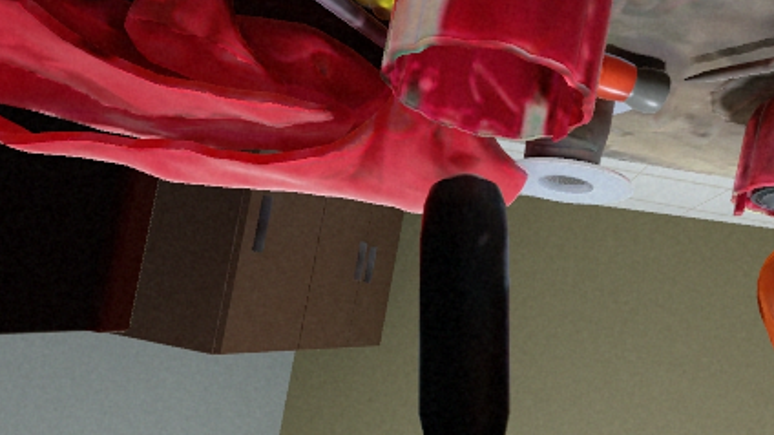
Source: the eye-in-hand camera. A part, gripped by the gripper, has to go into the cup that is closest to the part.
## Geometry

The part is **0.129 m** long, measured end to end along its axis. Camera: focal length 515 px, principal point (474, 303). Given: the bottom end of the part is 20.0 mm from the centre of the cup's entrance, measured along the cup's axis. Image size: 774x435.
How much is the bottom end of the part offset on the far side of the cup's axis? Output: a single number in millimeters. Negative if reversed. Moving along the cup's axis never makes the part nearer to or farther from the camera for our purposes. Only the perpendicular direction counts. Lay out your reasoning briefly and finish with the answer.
Leading end at (465, 180), cup at (487, 99)
Gap along the axis ≈ 20.0 mm
Pushed straight in, it lands at (479, 97)
Its miss has a component of 0.4 px closer to the camera
Scale that way ≈ 1.81 px/mm
Offset = 0.4 / 1.81 = 0.2 mm
=> -0.2
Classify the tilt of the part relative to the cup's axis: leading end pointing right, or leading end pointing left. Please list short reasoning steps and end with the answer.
Leading end at (465, 180)
50 mm back along its center line: (465, 396)
If it were straight, that would be at (427, 391)
The difference has a component of 38.0 px right
At about 4.4 px/mm, that's 38.0 / 4.4 = 8.6 mm
Its back end leans asin(8.6 / 50) = 10° that way, so its leading end points left
=> Left
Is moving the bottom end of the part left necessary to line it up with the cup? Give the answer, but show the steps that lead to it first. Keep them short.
Leading end at (465, 180), cup at (487, 99)
Gap along the axis ≈ 20.0 mm
Pushed straight in, it lands at (479, 97)
Its miss has a component of 7.8 px left
Scale that way ≈ 4.24 px/mm
Offset = 7.8 / 4.24 = 1.8 mm
=> No
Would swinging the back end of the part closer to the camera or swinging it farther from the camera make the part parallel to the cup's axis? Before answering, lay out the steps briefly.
If it were straight, the part would be seen about 75° from end-on
It's seen about 69° from end-on
Its back end leans 75 - 69 = 6° closer to the camera, so its leading end points farther from the camera
=> Farther
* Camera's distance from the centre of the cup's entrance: 13.1 cm
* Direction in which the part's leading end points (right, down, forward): [0.00, -0.99, 0.12]
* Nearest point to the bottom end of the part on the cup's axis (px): (472, 181)
